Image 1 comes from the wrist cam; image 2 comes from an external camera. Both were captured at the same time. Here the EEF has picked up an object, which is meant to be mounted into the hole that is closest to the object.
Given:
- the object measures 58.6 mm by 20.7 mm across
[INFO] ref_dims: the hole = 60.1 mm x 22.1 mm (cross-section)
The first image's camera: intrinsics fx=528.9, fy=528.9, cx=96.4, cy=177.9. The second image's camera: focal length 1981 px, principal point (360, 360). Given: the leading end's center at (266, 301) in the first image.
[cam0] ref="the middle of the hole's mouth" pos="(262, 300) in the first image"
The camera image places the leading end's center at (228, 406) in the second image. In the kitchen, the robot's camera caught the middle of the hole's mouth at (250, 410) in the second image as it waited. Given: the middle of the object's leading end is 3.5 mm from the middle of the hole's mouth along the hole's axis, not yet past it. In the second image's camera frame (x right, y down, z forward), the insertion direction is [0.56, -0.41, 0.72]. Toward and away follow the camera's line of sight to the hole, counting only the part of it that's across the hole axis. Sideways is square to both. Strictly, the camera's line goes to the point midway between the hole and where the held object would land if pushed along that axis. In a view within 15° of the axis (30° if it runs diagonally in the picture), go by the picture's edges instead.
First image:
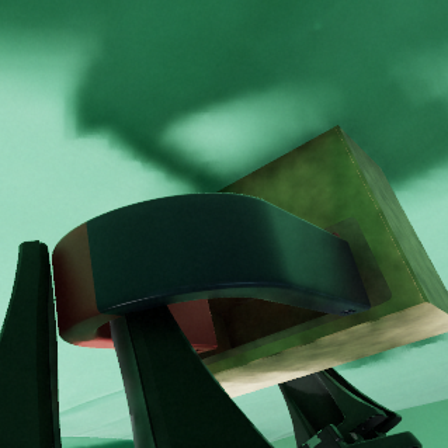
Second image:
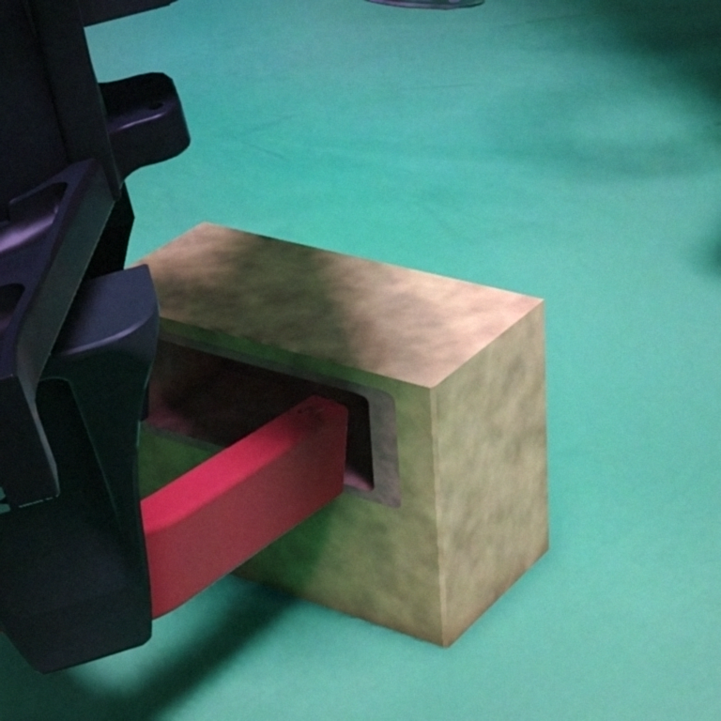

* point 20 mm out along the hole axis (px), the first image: (230, 288)
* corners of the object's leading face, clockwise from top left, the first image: (183, 294), (348, 239), (374, 309), (196, 354)
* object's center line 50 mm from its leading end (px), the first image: (174, 281)
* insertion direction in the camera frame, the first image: [0.68, 0.33, 0.65]
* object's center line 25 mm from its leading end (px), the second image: (151, 452)
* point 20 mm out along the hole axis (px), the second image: (190, 453)
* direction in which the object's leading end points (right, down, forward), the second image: [0.56, -0.34, 0.76]
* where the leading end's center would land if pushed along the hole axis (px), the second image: (239, 398)
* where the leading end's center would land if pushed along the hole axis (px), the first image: (272, 303)

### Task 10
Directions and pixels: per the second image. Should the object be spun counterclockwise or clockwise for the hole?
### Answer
Counterclockwise

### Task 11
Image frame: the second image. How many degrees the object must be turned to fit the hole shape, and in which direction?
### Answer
5° counterclockwise

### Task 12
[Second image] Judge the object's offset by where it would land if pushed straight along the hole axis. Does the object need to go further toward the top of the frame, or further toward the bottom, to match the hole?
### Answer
Further toward the bottom

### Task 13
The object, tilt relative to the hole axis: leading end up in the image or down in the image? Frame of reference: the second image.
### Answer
down

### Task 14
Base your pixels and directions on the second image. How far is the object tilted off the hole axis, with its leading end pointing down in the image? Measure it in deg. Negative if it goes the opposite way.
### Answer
3

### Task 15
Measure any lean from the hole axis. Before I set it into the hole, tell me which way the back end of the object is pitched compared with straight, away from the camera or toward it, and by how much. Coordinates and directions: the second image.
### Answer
Toward the camera by 3°

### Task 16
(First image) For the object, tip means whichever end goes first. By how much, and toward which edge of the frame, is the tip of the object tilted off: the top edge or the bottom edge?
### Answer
4° toward the top edge

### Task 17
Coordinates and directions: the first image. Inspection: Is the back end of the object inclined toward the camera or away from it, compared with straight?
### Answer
The back end is inclined 3° toward the camera.

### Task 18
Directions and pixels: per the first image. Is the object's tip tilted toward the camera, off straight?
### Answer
No.
